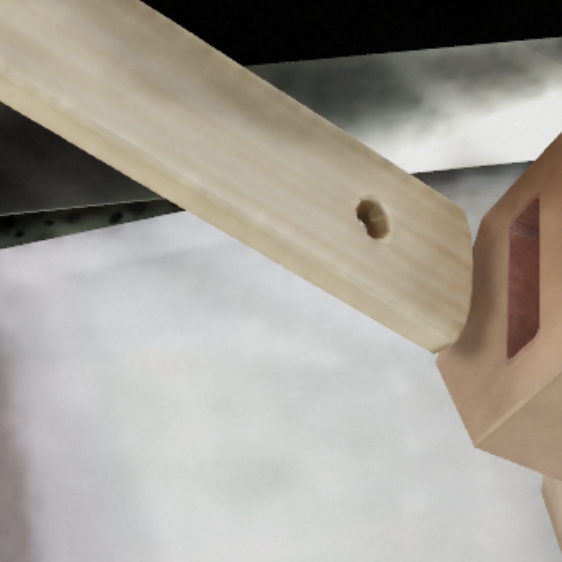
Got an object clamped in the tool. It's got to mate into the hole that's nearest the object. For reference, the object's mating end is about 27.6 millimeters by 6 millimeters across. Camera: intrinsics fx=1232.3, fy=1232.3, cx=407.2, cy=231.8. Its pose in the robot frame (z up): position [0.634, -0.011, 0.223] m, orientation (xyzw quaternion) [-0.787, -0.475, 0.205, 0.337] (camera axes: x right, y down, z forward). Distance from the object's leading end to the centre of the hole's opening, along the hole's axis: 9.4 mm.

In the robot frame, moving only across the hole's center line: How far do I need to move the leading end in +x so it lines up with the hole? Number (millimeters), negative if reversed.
-2.9

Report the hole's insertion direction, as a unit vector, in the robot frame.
[0.44, 0.75, -0.50]

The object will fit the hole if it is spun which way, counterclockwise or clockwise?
counterclockwise

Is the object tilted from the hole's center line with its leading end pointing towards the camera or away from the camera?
away

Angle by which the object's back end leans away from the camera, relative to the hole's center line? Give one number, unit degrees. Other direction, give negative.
-12

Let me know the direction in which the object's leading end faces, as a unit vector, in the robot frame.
[0.30, 0.67, -0.68]

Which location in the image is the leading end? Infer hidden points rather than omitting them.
[463, 288]

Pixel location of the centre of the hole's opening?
[523, 275]

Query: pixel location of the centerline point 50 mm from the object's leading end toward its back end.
[219, 137]

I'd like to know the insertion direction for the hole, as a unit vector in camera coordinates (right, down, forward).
[0.87, 0.38, 0.31]

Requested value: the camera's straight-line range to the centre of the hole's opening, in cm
20.9 cm

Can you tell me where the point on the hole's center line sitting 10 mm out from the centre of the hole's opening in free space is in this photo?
[473, 253]

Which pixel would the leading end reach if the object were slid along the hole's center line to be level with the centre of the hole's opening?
[511, 308]
